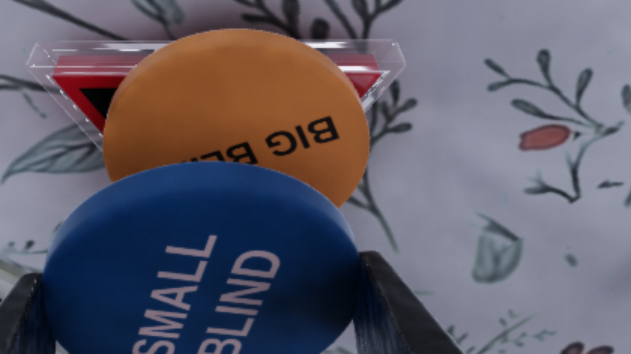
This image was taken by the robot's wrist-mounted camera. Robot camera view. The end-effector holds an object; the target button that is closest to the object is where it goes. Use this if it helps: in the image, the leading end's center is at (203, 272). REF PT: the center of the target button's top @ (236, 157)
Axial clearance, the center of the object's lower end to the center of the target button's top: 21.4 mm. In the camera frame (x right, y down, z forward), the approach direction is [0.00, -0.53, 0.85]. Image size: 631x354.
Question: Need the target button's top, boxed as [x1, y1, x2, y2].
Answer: [101, 45, 371, 247]

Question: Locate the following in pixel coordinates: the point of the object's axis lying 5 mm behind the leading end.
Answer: (204, 300)

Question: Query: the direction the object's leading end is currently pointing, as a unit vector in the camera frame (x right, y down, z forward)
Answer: [-0.06, -0.53, 0.84]

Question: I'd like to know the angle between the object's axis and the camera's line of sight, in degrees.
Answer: 52°

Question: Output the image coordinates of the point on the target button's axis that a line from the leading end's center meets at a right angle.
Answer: (238, 252)

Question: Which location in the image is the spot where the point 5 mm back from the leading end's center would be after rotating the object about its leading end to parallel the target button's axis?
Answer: (202, 300)

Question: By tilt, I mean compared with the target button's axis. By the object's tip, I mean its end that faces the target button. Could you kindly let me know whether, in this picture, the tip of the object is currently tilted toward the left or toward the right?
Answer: The tip is tilted toward the left.

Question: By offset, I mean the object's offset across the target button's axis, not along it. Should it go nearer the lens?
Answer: Yes

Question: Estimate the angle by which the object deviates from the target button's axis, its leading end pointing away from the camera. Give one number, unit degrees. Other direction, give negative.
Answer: 0

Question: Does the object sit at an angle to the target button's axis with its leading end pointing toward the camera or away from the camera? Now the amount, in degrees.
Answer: 0°
